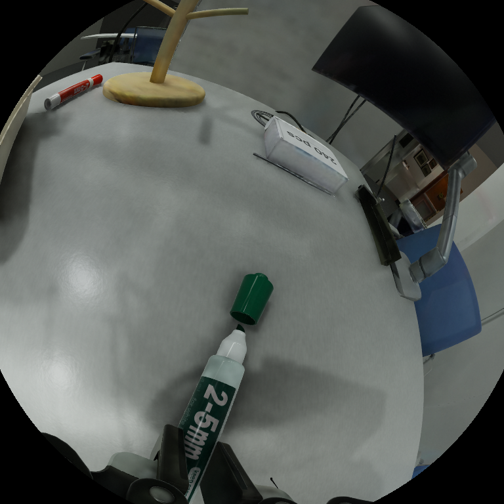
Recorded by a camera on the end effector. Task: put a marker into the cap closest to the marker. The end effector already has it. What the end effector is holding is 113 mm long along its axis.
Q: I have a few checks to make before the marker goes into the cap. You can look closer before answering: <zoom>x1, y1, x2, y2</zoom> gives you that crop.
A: <zoom>200, 270, 300, 370</zoom>
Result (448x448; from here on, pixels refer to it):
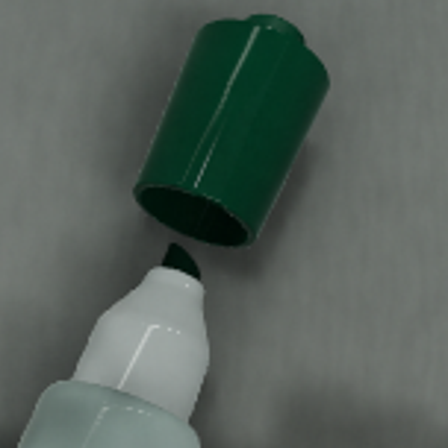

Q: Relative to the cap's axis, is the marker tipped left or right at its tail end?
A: Right

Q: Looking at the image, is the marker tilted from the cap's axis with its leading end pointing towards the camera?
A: No

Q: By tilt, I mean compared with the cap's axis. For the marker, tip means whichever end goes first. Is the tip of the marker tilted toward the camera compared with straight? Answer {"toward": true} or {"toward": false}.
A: {"toward": false}

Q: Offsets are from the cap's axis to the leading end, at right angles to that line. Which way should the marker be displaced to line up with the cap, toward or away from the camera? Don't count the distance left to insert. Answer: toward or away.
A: toward

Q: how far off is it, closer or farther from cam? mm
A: farther, 2.6 mm

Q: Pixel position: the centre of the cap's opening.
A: [193, 217]

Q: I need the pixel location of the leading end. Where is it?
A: [181, 247]

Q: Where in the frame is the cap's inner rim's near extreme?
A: [201, 198]

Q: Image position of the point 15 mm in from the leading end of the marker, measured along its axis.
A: [137, 357]

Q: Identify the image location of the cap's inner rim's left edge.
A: [139, 194]

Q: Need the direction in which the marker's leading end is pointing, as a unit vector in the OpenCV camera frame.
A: [0.28, -0.60, 0.75]

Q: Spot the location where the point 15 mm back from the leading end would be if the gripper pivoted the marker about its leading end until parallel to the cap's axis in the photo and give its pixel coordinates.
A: [129, 359]

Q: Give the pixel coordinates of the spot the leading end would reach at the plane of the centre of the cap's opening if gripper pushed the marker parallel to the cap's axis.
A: [191, 225]
